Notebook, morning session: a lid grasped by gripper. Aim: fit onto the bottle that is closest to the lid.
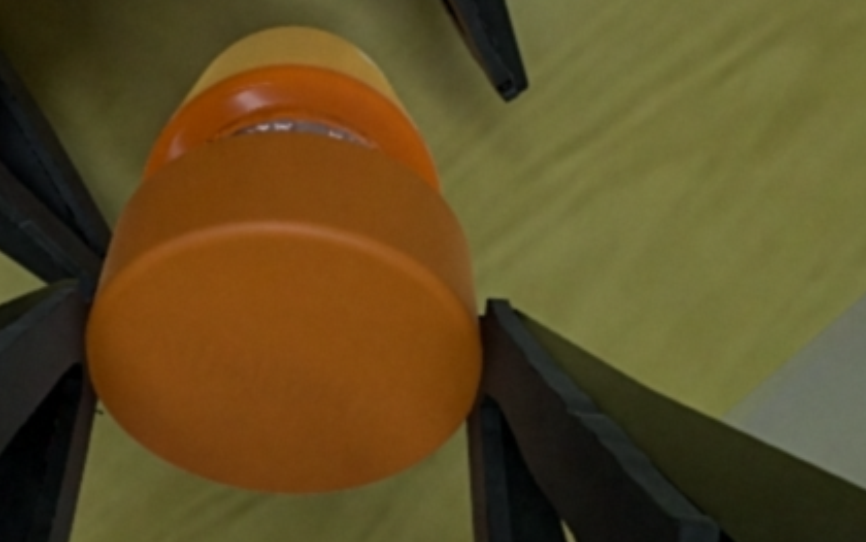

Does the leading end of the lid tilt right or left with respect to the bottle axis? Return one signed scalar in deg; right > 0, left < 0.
2
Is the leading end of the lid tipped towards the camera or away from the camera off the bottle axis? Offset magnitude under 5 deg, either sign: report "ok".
towards
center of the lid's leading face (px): (290, 280)
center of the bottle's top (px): (288, 255)
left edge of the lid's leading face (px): (111, 269)
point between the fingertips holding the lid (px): (285, 328)
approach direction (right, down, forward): [0.01, -0.29, 0.96]
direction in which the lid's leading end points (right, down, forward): [0.06, -0.64, 0.77]
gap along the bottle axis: 10.5 mm
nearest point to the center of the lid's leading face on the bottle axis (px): (287, 278)
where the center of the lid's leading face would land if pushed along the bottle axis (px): (290, 256)
